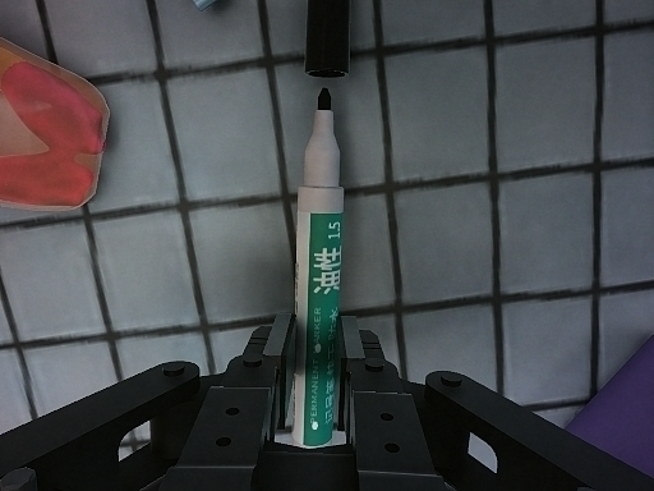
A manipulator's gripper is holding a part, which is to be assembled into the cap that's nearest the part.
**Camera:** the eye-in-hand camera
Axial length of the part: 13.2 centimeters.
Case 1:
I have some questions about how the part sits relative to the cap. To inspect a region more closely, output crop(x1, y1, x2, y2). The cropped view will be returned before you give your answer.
crop(240, 50, 380, 190)
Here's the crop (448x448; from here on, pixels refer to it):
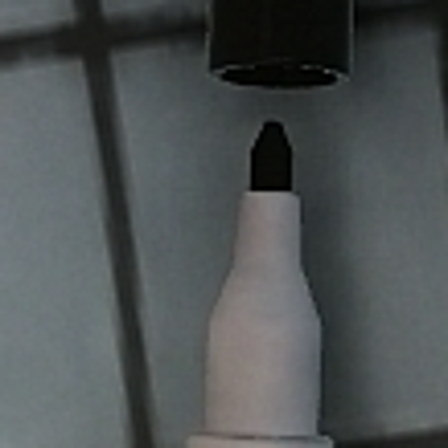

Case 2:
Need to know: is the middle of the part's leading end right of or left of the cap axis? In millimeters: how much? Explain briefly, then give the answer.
Leading end at (273, 121), cap at (278, 77)
Gap along the axis ≈ 5.5 mm
Pushed straight in, it lands at (274, 63)
Its miss has a component of 4.6 px left
Scale that way ≈ 9.85 px/mm
Offset = 4.6 / 9.85 = 0.5 mm
Answer: left, 0.5 mm
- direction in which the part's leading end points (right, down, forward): [0.04, -0.98, -0.18]
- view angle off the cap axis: 80 degrees
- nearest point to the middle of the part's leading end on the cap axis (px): (277, 132)
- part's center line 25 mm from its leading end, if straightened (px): (265, 373)
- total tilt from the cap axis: 1 degree
